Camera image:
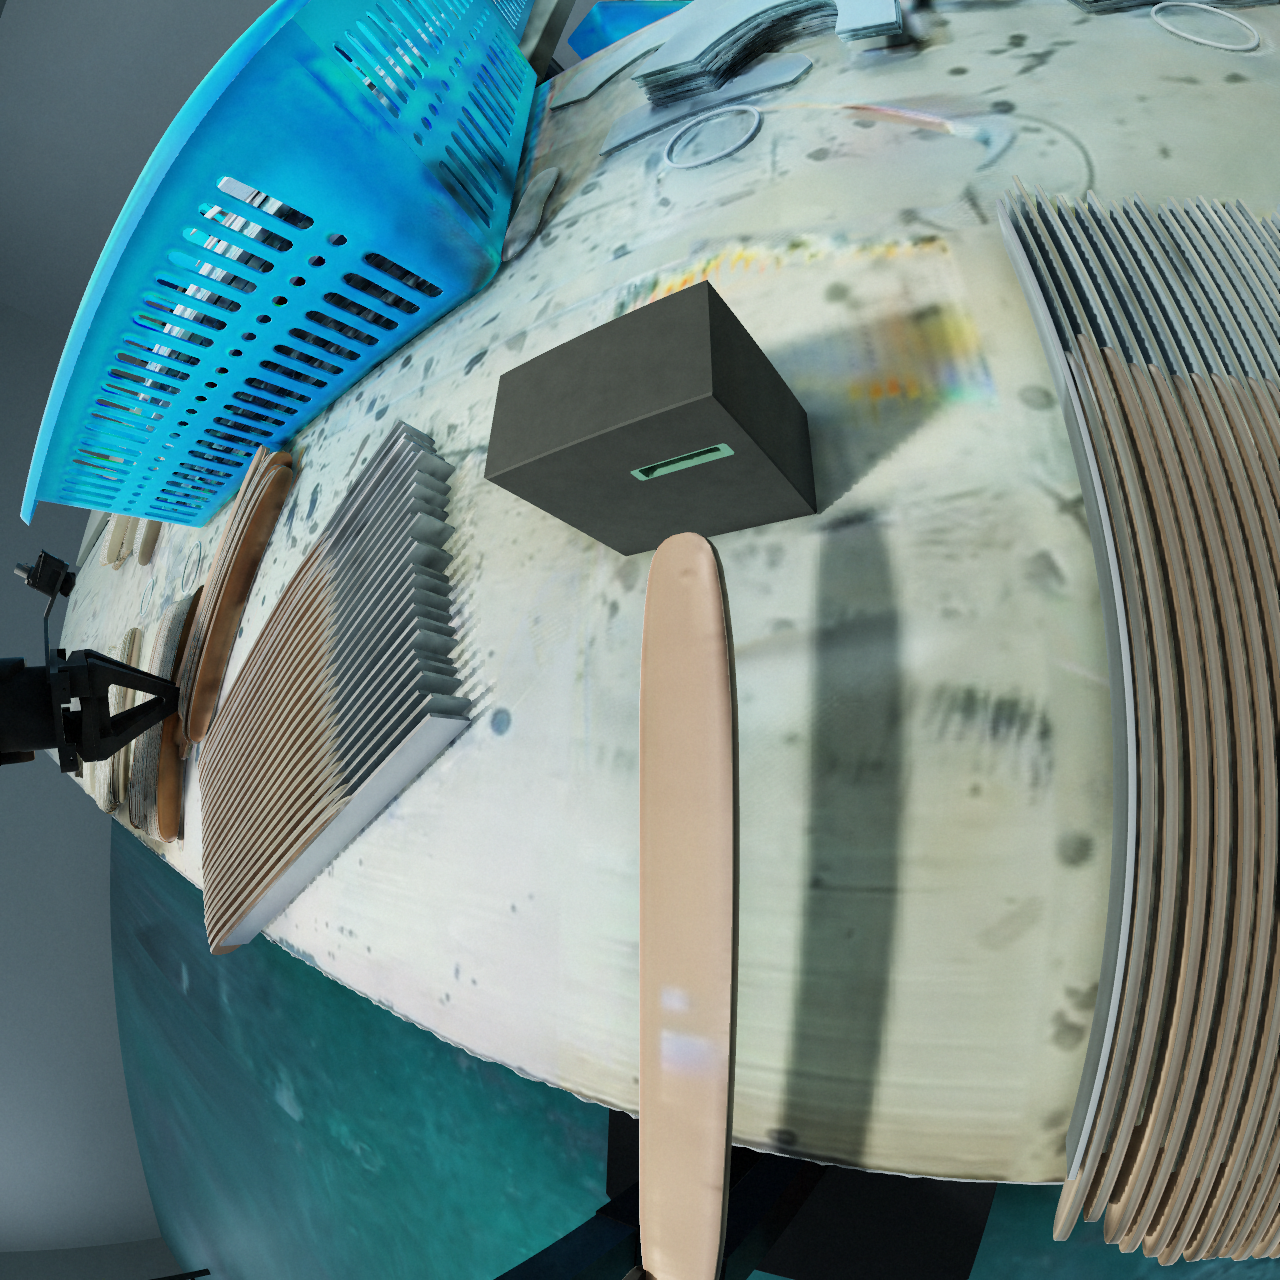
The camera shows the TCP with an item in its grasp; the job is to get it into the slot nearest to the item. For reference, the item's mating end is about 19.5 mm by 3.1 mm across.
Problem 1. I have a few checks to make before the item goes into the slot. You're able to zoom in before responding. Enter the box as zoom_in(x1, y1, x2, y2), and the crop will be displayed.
zoom_in(380, 330, 1020, 970)
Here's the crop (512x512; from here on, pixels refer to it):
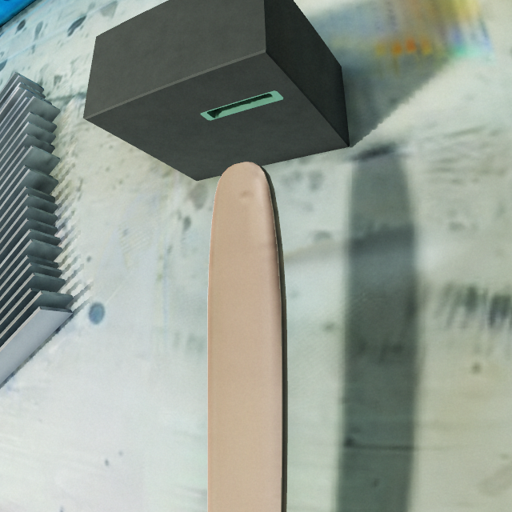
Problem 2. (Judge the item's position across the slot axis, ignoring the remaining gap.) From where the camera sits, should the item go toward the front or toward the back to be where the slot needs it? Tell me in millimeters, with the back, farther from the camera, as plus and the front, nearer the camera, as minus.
-2 mm
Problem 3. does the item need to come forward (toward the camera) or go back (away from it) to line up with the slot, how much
forward, 2 mm
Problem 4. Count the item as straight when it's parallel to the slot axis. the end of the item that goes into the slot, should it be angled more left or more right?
right
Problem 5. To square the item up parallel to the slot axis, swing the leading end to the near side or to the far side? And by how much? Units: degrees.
3° to the far side
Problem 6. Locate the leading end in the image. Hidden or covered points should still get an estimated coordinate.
(242, 164)
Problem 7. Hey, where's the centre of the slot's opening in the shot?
(240, 106)
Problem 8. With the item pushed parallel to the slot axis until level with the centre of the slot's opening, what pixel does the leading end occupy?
(242, 110)
